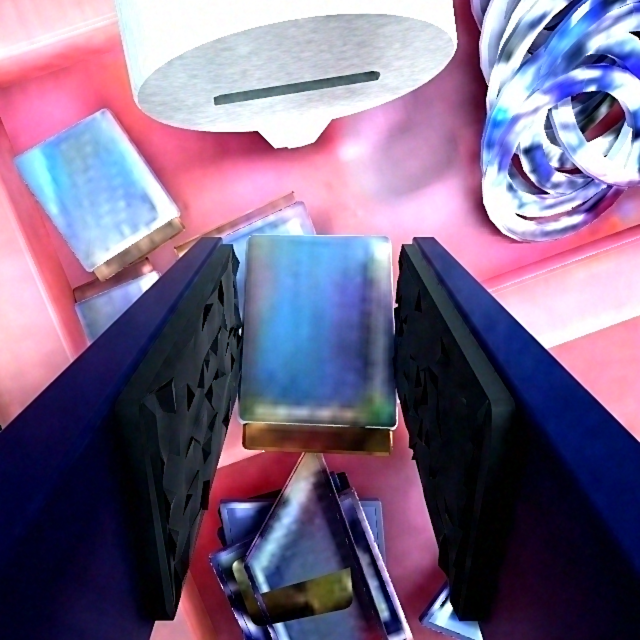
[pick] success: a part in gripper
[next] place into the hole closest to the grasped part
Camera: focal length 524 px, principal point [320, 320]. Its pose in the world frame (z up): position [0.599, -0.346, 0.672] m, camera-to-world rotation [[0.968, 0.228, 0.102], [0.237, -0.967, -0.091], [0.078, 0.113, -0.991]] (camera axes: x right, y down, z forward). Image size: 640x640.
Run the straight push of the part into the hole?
No. Tilt the part's tail end 8.9° right and 21.1° away from the camera, pivoting on its leading end. Twist it 5.4° counterclockwise, as seen from its tail end. Move the part 3 mm towards the camera. Then slide it straight in.
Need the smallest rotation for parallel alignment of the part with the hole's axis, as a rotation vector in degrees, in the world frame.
[18, 8, 11]
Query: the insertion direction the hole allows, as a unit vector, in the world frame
[-0.39, 0.92, 0.00]
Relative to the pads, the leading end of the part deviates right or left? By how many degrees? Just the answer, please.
Right, 0.3°
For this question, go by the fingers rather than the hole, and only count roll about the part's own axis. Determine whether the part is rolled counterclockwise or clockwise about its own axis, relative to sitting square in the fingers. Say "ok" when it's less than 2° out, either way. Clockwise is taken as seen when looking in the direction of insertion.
Clockwise
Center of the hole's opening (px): [296, 88]
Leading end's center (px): [320, 233]
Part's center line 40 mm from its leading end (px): [320, 450]
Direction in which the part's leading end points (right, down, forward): [0.00, -0.97, 0.23]
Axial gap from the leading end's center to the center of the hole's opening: 26 mm
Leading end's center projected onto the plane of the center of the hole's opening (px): [298, 93]
